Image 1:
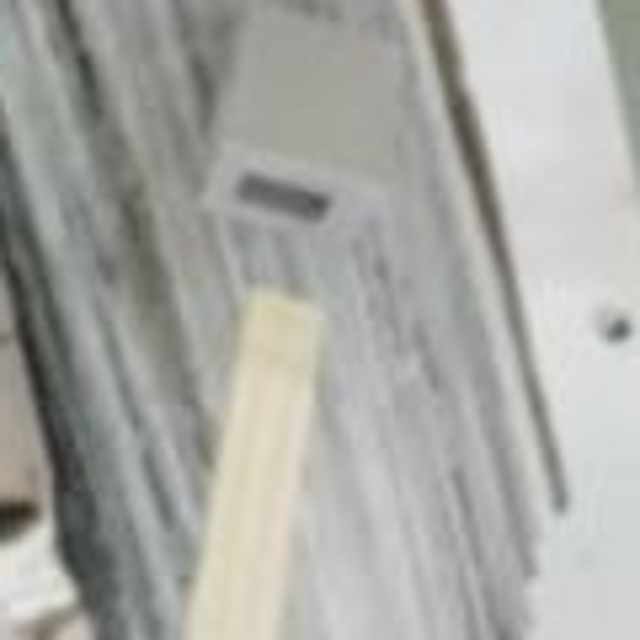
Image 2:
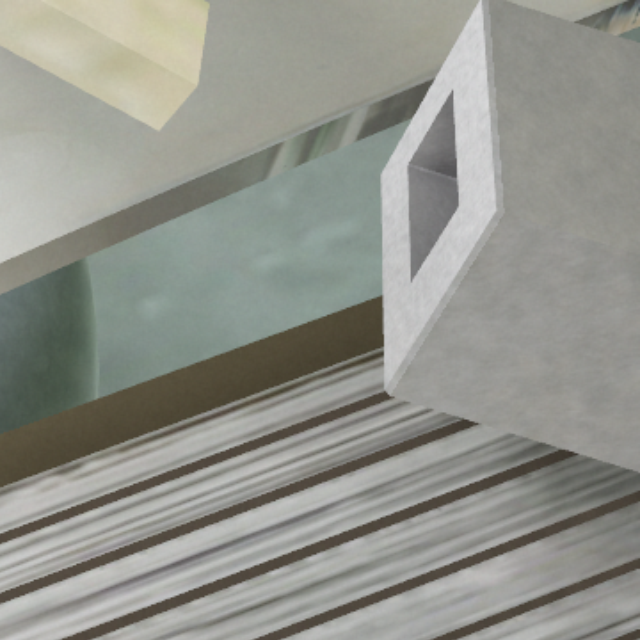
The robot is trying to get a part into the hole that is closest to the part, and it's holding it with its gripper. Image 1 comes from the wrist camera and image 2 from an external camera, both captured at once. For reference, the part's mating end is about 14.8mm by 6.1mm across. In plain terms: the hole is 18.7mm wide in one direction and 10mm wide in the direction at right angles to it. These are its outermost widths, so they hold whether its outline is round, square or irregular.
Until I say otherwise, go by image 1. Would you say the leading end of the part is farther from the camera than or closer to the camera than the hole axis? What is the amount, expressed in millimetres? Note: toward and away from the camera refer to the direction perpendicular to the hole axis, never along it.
5.4 mm closer

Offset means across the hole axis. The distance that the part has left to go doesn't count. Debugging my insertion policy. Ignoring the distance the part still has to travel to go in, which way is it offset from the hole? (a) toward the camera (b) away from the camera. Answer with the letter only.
a

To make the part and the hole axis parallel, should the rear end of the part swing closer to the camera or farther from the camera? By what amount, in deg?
12° farther

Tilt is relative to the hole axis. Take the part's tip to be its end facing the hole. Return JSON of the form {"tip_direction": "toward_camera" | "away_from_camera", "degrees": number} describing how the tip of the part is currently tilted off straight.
{"tip_direction": "away_from_camera", "degrees": 12}

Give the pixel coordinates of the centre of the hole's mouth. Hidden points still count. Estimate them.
(281, 198)

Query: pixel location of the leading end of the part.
(283, 305)

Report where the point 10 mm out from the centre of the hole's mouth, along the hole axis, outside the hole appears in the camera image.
(274, 241)

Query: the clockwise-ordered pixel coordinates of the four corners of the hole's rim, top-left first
(243, 171), (333, 198), (318, 223), (231, 198)

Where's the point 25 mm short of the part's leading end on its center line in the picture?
(265, 411)

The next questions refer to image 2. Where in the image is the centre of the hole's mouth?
(432, 184)

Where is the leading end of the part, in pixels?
(186, 67)

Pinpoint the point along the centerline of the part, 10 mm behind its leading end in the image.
(93, 15)

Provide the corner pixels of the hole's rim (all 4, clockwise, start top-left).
(452, 85), (459, 205), (410, 285), (407, 164)

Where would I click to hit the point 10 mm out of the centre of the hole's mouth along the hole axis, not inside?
(332, 153)

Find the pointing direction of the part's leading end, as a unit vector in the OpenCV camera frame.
[0.88, 0.44, 0.16]

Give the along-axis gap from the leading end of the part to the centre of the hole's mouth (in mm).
26.7

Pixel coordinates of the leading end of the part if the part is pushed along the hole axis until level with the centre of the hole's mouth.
(461, 153)

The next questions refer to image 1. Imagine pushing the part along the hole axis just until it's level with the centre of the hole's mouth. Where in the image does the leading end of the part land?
(302, 185)
